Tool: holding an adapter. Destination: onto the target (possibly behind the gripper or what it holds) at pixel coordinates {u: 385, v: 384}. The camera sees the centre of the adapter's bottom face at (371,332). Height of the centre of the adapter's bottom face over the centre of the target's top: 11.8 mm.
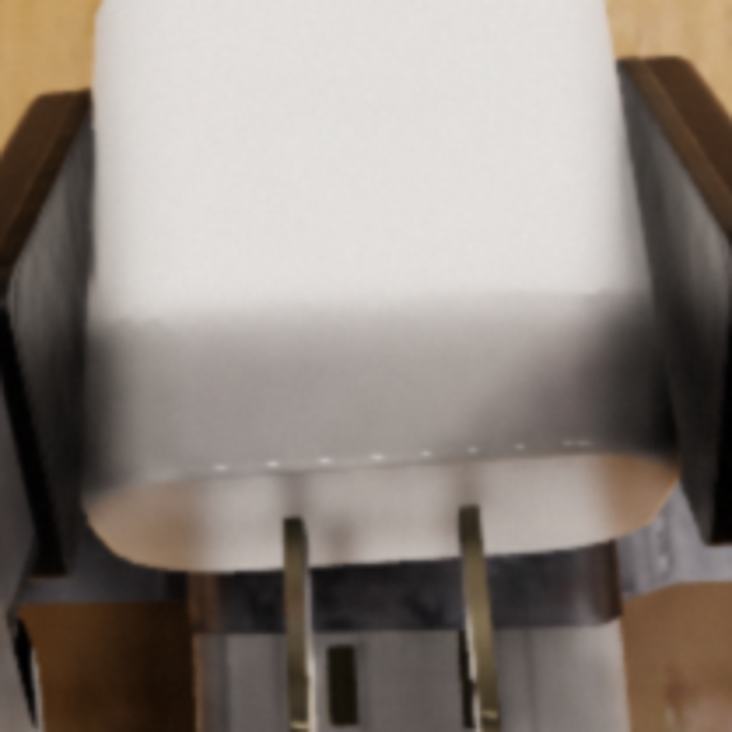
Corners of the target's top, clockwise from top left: (185,167), (567,138), (610,627), (194,644)
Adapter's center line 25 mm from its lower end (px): (358,199)
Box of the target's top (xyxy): [185, 138, 610, 644]
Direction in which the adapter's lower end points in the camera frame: [0.05, 0.42, 0.91]
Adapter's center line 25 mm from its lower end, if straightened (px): (340,267)
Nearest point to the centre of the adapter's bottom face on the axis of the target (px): (375,365)
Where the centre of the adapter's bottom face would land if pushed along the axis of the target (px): (381,354)

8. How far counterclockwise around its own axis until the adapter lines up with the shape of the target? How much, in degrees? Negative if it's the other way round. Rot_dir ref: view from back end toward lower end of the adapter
-1.4

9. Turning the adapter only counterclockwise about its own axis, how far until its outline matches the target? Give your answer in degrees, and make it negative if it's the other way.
-1.4

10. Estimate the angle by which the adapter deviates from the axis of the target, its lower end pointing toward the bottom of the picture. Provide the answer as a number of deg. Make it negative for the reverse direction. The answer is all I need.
12.0

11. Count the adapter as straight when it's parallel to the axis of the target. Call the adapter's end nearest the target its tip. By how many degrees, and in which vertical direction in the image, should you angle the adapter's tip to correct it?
12.0° up

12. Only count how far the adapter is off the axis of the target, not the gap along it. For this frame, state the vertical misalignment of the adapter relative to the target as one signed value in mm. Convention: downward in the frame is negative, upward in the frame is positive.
+3 mm

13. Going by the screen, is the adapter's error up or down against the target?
The error is up on the screen.
